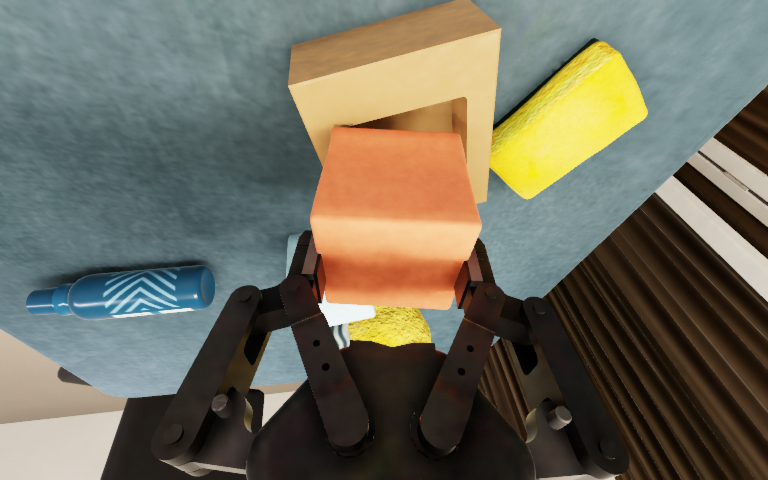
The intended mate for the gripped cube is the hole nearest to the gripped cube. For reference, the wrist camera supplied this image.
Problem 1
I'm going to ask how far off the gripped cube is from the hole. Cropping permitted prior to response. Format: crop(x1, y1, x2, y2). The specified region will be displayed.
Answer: crop(230, 20, 510, 300)
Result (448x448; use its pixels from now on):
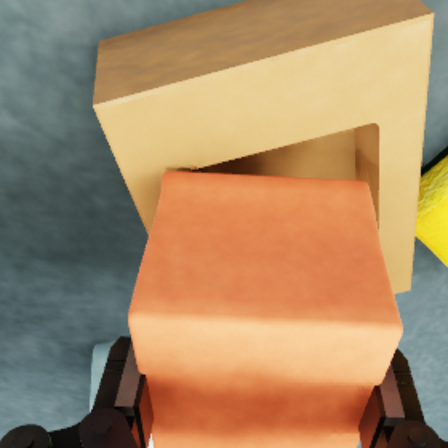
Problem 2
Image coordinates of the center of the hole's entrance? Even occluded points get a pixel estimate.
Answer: (286, 233)
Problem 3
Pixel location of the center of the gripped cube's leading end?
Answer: (259, 254)
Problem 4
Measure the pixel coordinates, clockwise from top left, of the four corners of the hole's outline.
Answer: (168, 176), (380, 120), (377, 278), (217, 317)
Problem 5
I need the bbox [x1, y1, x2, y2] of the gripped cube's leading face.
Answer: [162, 168, 368, 320]
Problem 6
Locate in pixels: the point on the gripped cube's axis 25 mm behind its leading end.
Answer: (259, 299)
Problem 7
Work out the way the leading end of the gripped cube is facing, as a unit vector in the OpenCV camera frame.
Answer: [0.02, -0.76, 0.65]
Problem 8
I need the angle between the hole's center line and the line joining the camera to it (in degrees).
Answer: 39
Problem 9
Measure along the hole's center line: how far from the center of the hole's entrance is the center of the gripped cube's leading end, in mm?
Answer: 7.5 mm
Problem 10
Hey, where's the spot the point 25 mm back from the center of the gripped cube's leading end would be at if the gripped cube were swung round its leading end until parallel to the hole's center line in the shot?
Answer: (270, 299)
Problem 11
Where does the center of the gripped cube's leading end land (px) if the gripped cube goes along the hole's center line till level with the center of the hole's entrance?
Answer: (256, 243)
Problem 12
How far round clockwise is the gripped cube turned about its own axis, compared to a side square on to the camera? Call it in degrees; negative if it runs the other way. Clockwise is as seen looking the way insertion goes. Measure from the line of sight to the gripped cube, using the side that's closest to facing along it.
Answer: 3
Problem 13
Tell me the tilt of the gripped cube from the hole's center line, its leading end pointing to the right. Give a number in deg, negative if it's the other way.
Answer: 9
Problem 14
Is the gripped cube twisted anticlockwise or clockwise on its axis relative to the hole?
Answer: clockwise
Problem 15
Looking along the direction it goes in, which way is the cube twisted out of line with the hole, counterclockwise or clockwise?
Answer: It's twisted 13° clockwise out of line.
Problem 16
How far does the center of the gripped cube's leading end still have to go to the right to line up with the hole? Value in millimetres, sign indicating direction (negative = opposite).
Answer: 12.5
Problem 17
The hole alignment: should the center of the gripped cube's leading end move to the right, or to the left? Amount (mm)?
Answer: 12.5 mm right
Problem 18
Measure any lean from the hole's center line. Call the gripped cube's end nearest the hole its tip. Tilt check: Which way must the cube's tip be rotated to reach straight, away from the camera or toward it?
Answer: The tip must be rotated 3° toward the camera.
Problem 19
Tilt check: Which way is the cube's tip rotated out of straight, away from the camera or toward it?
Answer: The tip is rotated 3° away from the camera.
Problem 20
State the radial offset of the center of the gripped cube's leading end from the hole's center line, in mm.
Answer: 12.5
